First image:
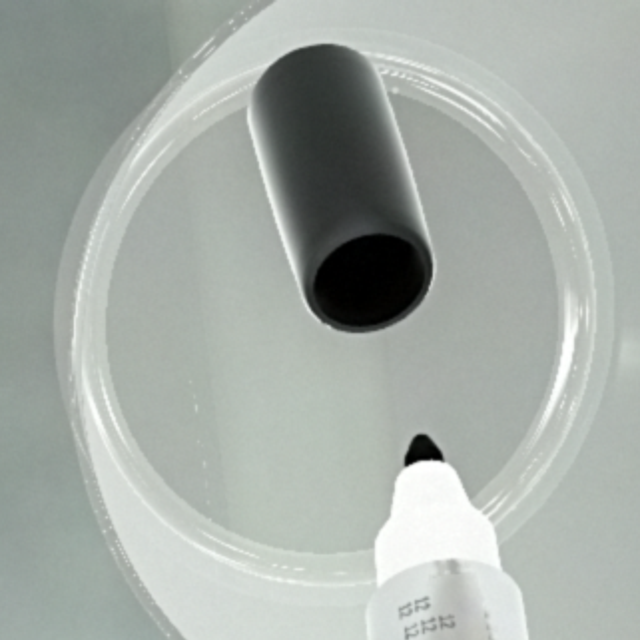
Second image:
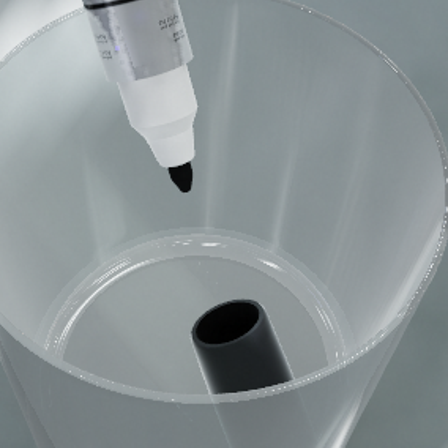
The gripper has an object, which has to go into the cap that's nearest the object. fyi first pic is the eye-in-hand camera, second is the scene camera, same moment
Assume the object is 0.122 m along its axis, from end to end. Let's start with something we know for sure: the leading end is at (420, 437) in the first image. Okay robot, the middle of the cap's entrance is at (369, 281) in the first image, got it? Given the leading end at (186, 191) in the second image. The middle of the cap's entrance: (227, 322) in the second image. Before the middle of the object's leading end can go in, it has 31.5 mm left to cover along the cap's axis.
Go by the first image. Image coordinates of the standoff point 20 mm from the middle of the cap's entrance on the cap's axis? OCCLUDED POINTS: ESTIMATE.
(402, 390)

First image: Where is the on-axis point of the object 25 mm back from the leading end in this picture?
(444, 616)

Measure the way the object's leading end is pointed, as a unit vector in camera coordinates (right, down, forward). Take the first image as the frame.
[-0.01, -0.81, 0.58]

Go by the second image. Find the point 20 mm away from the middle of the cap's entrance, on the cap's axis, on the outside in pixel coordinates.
(195, 240)

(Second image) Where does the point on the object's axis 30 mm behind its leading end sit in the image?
(140, 36)

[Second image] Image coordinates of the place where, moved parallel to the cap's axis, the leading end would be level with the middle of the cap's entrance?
(238, 326)

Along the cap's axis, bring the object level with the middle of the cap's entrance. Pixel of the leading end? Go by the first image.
(366, 259)

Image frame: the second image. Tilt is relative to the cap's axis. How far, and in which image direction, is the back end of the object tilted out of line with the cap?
4.2° to the right

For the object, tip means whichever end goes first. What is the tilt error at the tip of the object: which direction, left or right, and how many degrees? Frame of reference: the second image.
Left, 4.2°

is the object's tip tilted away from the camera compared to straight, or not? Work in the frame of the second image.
no

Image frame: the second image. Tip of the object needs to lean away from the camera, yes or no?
Yes

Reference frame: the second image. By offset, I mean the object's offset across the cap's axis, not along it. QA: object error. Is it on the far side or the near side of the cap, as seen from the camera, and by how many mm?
Near side, 2.9 mm

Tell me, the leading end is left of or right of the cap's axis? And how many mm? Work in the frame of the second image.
right, 1.7 mm

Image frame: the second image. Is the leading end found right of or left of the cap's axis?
right
